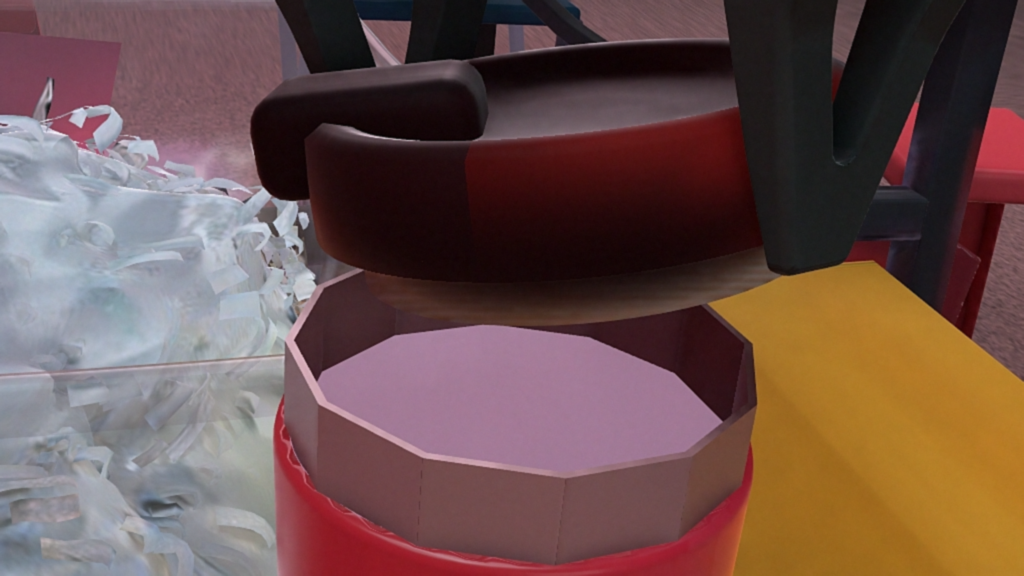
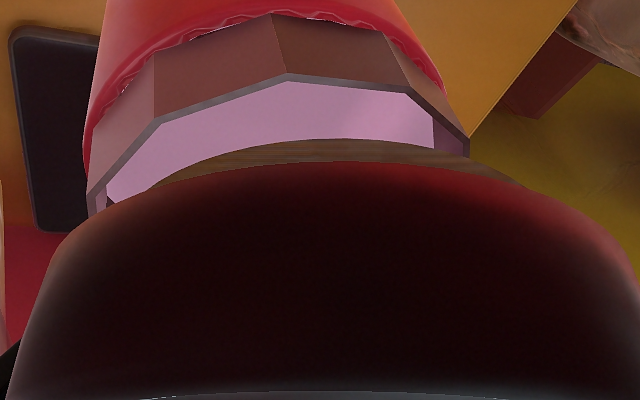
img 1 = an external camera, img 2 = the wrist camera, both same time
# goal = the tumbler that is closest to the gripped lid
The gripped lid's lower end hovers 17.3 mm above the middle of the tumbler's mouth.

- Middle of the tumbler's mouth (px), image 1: (525, 343)
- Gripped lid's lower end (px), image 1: (591, 248)
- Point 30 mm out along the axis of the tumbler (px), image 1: (543, 174)
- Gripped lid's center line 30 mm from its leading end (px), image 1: (571, 62)
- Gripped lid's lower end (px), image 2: (334, 278)
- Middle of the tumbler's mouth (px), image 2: (292, 228)
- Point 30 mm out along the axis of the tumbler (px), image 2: (325, 372)
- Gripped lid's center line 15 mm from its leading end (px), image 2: (333, 367)
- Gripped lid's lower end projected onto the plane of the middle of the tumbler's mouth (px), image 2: (313, 201)
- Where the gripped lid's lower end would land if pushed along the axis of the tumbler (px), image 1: (579, 342)

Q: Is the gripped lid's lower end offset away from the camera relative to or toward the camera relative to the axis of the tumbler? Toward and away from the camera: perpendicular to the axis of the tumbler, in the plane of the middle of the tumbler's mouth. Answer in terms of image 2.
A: Toward

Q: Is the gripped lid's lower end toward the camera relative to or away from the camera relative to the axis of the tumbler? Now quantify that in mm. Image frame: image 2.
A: Toward, 7 mm

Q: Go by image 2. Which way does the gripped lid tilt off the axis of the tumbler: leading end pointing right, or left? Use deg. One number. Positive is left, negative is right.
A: -14.3

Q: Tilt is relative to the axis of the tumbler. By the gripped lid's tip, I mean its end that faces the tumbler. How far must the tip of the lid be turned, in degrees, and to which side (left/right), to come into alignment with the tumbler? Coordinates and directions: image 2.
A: 14.3 degrees, left

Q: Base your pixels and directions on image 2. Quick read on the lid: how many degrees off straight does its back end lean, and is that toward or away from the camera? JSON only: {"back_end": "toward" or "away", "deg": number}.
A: {"back_end": "away", "deg": 2.2}

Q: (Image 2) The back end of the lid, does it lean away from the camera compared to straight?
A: Yes
